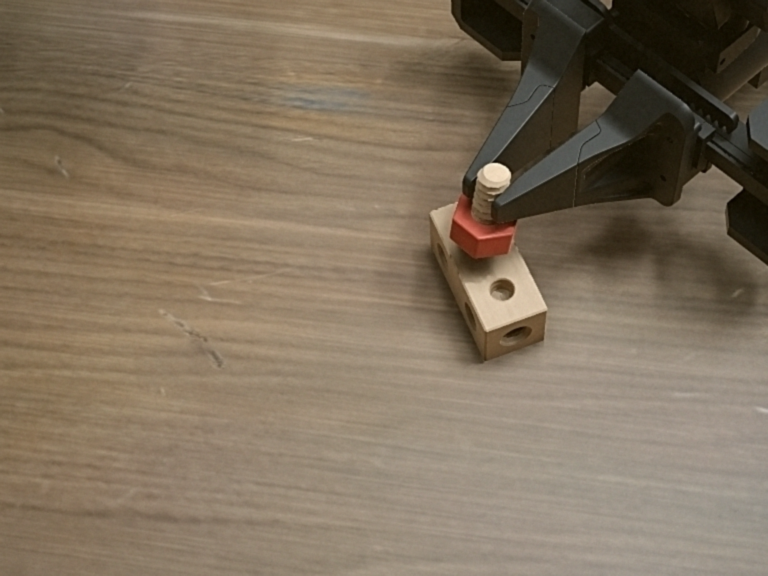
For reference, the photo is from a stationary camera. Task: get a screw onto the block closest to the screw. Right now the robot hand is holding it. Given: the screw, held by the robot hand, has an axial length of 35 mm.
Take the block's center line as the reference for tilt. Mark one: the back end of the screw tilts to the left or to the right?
right
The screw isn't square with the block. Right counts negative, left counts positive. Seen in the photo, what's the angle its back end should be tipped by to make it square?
6.7°
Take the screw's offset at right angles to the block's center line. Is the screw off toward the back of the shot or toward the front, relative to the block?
Toward the back
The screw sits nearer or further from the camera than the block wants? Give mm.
Further, 3.8 mm.
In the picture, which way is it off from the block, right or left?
left
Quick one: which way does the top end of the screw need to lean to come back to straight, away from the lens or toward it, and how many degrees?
Toward the lens, 9.6°
